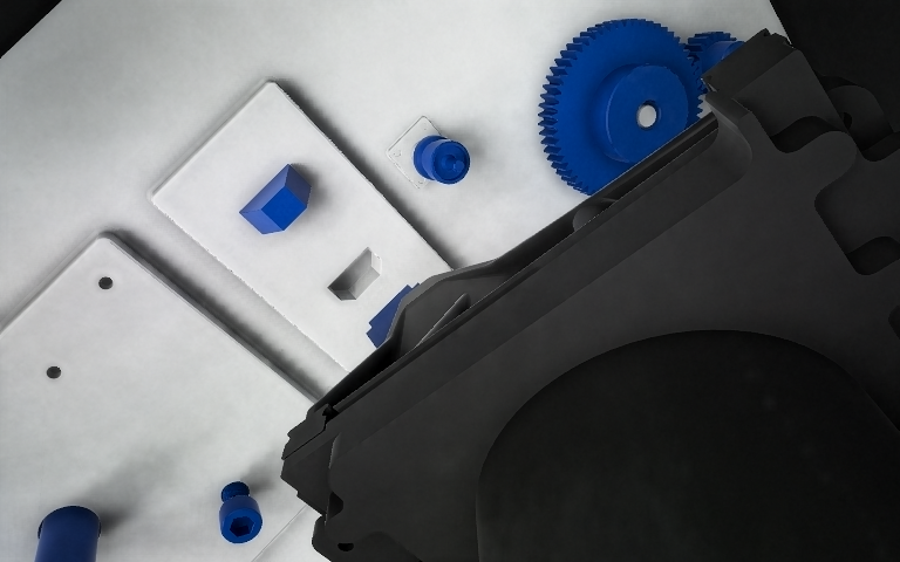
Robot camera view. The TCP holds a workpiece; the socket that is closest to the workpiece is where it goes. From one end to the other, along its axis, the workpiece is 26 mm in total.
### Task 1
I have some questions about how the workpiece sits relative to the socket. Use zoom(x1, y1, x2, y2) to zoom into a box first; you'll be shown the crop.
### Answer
zoom(280, 180, 450, 350)
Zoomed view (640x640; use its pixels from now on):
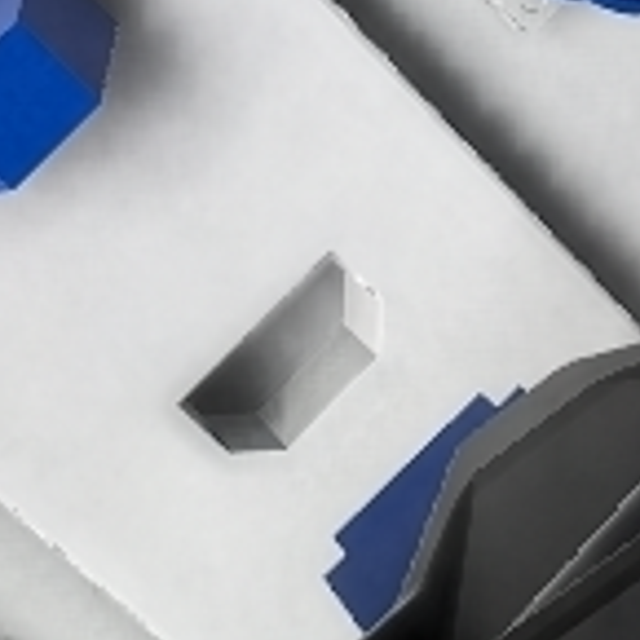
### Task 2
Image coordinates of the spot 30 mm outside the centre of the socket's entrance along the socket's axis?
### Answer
(395, 469)
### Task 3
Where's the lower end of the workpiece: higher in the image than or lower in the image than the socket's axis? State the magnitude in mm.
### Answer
Lower, 5.3 mm
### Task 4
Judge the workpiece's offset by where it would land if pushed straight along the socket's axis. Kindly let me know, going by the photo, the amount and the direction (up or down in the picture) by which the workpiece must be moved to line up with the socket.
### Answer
Up, 5.3 mm
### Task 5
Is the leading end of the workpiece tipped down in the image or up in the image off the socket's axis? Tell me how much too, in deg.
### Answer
Down, 3°
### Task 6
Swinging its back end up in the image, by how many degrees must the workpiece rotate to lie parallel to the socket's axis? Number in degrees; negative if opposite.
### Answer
-3
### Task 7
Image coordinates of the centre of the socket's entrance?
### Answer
(294, 365)
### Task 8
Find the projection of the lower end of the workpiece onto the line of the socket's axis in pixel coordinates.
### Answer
(370, 443)
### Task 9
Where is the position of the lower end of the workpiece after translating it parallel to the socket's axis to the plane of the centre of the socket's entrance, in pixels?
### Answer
(358, 415)
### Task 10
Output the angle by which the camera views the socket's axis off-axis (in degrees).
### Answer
22°
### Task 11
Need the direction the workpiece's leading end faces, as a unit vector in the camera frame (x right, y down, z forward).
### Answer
[-0.32, -0.23, 0.92]
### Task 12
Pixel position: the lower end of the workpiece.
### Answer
(438, 497)
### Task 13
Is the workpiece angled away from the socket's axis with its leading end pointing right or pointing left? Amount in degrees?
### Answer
Right, 3°
